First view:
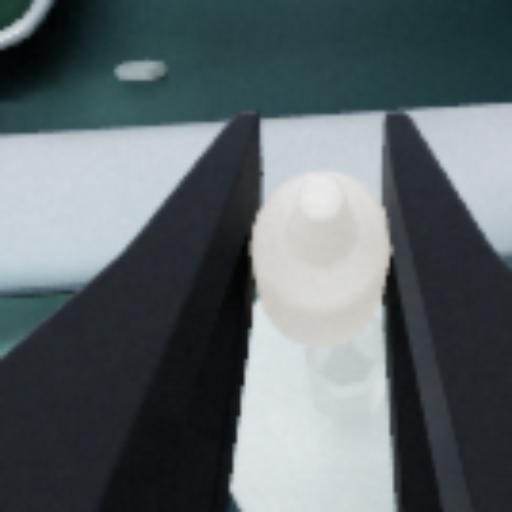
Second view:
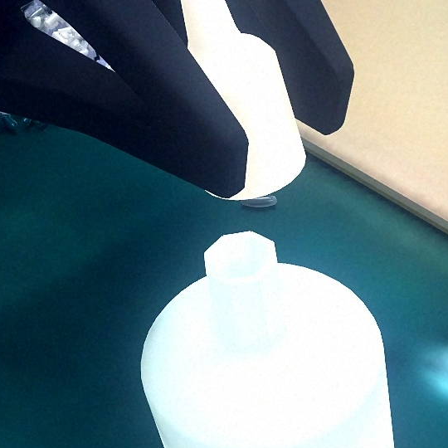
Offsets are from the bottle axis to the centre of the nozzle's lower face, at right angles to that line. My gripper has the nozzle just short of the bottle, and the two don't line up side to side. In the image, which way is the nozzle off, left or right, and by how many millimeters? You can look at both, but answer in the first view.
Left, 2.7 mm

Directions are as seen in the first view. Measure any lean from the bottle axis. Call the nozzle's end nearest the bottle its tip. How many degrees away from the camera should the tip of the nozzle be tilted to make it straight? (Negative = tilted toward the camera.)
-7.3°

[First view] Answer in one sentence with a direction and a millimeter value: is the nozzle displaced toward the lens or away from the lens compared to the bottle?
It is displaced 3.6 mm away from the lens.

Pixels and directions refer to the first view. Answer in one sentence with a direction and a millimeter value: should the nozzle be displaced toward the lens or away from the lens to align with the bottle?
It should be displaced 3.6 mm toward the lens.
